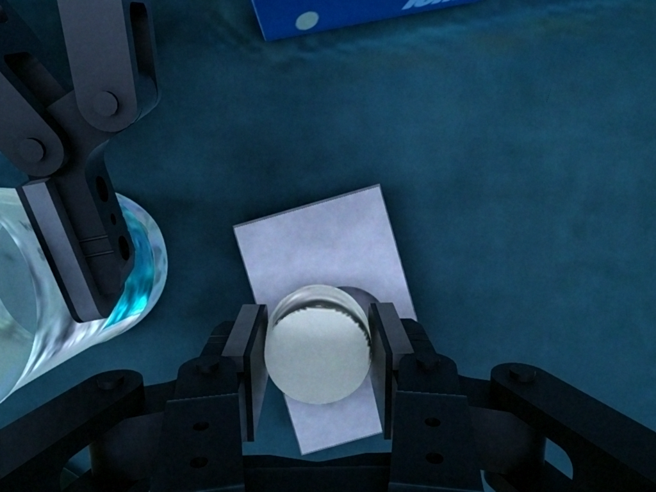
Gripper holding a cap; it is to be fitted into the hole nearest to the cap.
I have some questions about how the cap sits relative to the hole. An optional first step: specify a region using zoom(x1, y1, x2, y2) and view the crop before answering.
zoom(210, 140, 480, 410)
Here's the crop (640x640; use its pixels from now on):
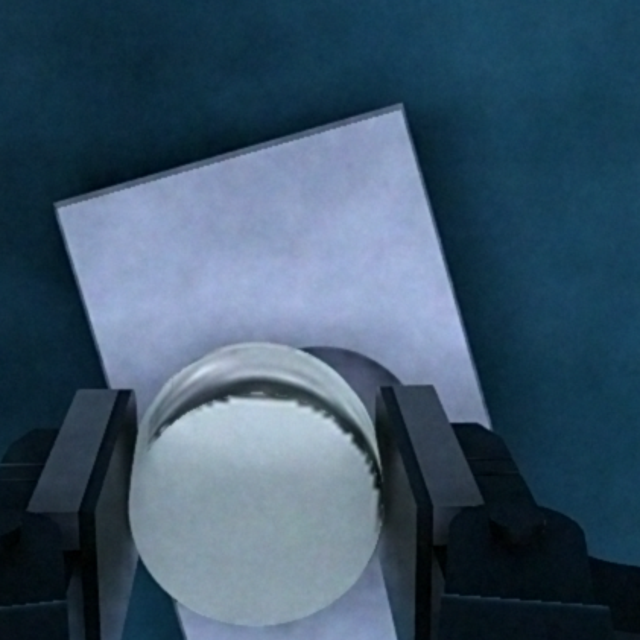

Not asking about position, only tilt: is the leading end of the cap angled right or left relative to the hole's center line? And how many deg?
1 degree left

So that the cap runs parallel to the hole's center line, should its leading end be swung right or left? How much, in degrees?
1 degree right

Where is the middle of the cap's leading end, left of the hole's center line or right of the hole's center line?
Left

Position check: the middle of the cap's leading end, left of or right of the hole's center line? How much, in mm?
10 mm left

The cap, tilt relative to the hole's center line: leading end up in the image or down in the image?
Up

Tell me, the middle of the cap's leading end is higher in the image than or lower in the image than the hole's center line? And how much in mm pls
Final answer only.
8 mm higher

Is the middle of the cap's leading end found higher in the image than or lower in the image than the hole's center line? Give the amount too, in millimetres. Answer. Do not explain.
8 mm higher
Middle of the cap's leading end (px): (256, 450)
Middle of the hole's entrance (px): (320, 452)
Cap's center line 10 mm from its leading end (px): (256, 481)
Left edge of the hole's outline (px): (212, 452)
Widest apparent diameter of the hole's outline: 215 px
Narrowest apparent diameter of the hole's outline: 209 px
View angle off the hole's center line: 14 degrees
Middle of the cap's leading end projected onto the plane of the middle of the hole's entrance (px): (257, 404)
